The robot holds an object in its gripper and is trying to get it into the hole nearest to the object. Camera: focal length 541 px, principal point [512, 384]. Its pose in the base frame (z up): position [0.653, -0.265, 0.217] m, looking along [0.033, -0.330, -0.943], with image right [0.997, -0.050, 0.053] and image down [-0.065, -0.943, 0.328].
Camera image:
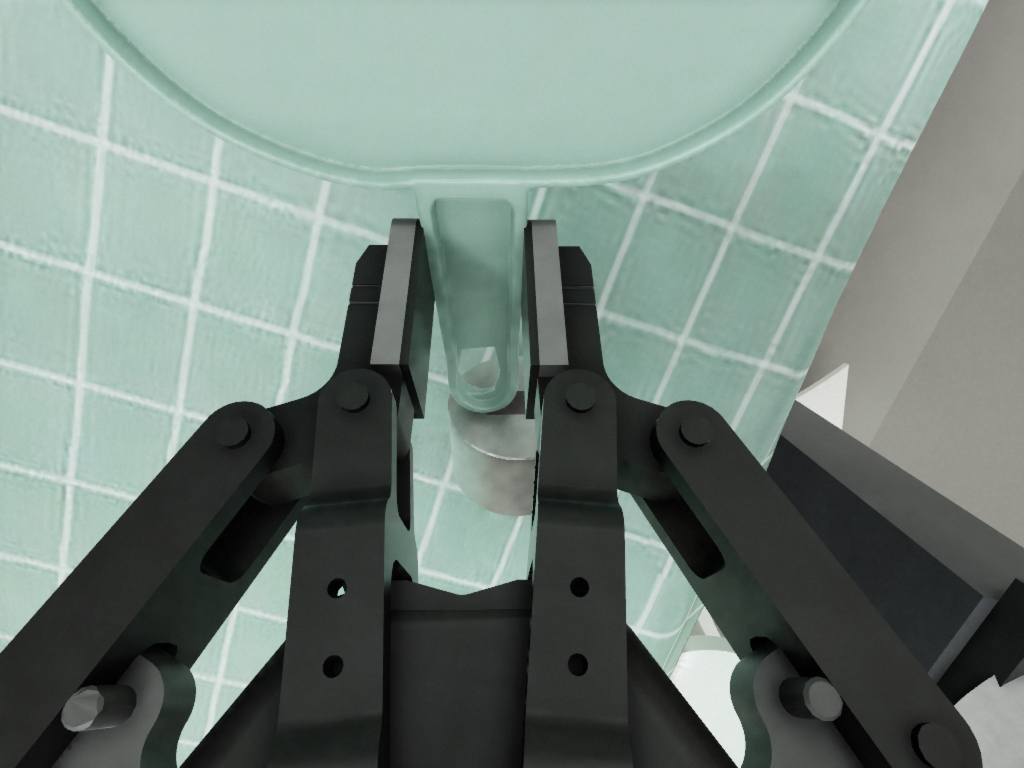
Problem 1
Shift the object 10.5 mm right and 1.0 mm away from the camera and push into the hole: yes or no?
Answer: No. Swing the object's rear end 9 degrees away from the camera, pivoting on its leading end. Then make that move, and guide it straight in.
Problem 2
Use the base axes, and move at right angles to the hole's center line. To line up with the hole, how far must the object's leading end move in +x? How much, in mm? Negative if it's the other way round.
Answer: 10.6
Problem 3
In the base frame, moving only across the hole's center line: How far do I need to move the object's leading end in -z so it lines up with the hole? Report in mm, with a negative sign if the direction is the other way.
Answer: 0.5
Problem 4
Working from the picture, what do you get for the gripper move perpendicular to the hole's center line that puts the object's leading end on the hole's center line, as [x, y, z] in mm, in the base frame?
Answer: [10.6, -0.3, -0.5]
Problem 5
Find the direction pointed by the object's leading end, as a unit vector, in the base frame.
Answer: [-0.02, -0.82, -0.58]
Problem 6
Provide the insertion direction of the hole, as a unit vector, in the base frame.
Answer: [-0.05, -0.89, -0.45]
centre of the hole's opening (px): [517, 402]
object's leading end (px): [484, 403]
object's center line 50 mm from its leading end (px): [477, 286]
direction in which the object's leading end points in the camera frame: [-0.01, 0.58, 0.81]
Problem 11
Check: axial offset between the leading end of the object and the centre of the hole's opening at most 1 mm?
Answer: yes
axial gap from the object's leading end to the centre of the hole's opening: 0.5 mm
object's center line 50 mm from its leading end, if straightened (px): [482, 267]
